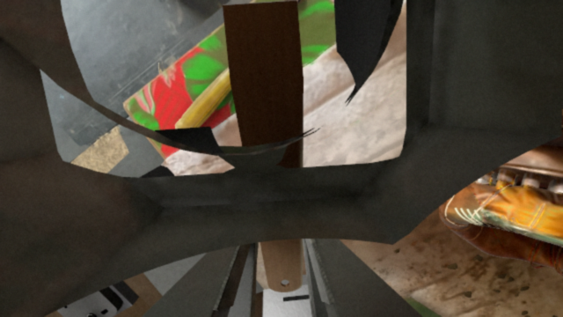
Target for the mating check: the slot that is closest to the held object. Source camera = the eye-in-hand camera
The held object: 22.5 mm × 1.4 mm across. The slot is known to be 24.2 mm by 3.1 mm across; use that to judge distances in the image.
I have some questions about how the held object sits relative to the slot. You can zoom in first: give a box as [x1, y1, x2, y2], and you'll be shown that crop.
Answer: [210, 197, 330, 317]
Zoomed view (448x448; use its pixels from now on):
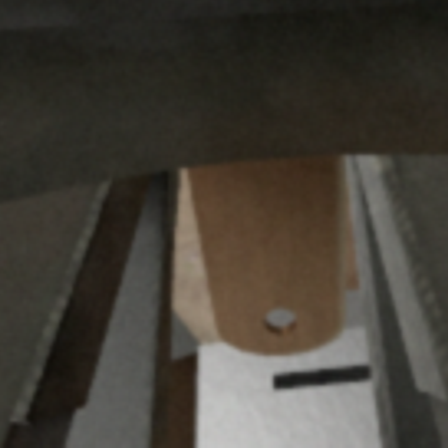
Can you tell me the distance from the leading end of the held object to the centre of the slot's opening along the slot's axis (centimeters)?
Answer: 3.6 cm
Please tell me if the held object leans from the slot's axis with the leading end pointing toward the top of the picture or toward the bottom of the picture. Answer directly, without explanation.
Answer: down
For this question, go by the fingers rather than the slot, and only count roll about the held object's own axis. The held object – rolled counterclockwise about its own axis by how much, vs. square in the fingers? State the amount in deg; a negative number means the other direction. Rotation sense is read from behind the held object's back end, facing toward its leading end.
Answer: 0.2
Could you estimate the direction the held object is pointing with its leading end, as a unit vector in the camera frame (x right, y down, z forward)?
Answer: [0.05, 0.79, 0.62]
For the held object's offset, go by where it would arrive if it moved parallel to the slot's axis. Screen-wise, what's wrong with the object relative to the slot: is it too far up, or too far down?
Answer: It's too far down on the screen.
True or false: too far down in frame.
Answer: True
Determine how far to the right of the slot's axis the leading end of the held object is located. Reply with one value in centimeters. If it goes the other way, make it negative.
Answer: -0.2
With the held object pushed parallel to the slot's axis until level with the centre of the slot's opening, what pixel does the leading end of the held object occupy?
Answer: (321, 404)
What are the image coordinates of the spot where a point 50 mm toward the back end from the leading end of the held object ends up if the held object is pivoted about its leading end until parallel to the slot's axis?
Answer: (206, 244)
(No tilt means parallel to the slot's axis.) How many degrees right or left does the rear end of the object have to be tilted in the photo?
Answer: 10.4° left.
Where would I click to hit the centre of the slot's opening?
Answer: (328, 376)
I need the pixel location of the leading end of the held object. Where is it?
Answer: (283, 351)
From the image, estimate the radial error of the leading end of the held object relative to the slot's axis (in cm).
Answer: 0.5 cm
